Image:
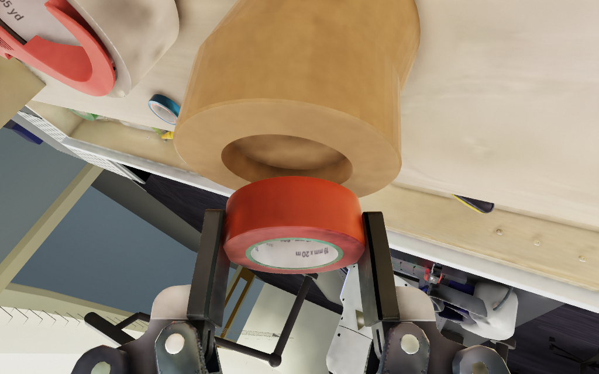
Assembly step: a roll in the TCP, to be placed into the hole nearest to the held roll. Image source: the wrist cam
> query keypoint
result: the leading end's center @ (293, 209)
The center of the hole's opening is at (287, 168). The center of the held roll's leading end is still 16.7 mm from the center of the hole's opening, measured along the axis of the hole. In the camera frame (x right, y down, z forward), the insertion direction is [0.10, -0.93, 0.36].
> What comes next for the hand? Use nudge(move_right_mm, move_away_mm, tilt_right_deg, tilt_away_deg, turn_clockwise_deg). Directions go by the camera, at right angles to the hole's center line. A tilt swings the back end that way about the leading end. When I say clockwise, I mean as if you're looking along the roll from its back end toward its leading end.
nudge(-4.7, -2.8, -6, 10, 0)
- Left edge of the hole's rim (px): (221, 160)
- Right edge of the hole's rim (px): (351, 175)
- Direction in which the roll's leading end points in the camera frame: [-0.01, -0.86, 0.51]
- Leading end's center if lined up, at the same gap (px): (282, 206)
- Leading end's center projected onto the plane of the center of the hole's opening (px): (298, 172)
